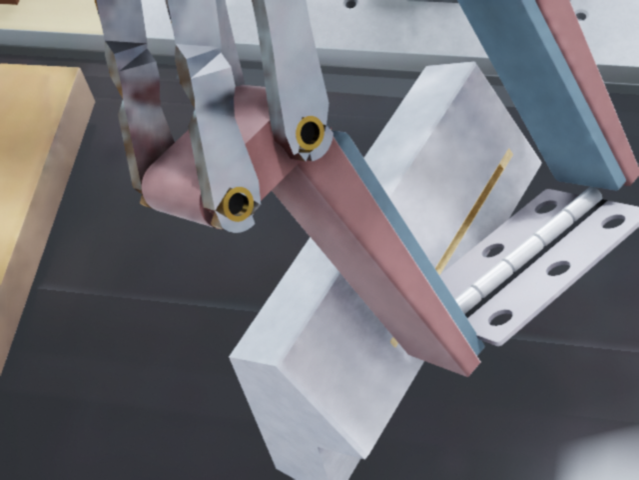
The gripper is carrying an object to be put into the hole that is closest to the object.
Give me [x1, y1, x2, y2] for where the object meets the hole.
[299, 60, 639, 400]
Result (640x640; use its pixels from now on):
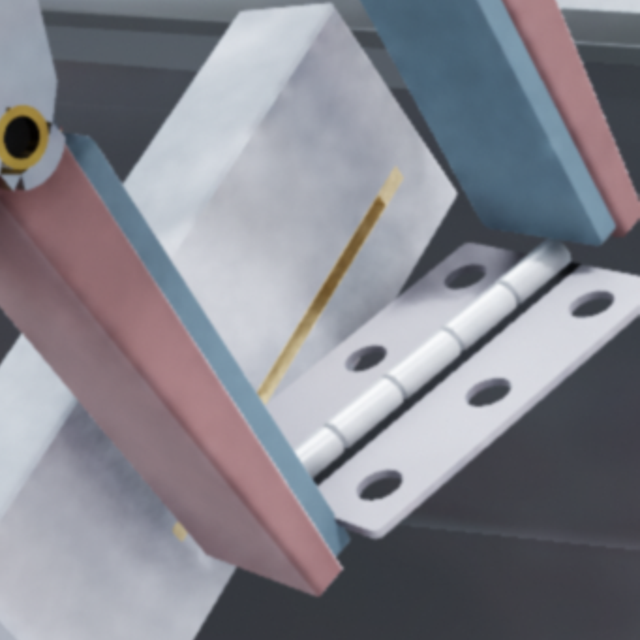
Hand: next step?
Swing the object's tail end 7.9° up in the image and 7.5° farther from the camera, pivoting on its leading end. Turn it 13.9° counterclockwise, as seen from its tail end. Shift the object 1 mm up in the image. Then guide it straight in.
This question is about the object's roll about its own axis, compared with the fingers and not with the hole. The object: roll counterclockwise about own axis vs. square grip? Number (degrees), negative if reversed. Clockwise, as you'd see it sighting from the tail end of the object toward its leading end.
-8.9
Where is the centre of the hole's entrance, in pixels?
(293, 345)
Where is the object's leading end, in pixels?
(334, 353)
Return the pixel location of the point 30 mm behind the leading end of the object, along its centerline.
(508, 401)
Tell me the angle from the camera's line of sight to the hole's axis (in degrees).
47.9°
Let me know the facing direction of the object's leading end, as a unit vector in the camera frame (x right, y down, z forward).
[-0.54, -0.17, 0.82]
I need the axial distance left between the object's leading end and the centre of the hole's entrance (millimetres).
7 mm
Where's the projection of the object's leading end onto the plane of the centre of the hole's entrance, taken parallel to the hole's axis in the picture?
(295, 350)
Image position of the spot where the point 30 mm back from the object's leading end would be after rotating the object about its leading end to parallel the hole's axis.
(535, 365)
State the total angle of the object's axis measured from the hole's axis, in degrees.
10.9°
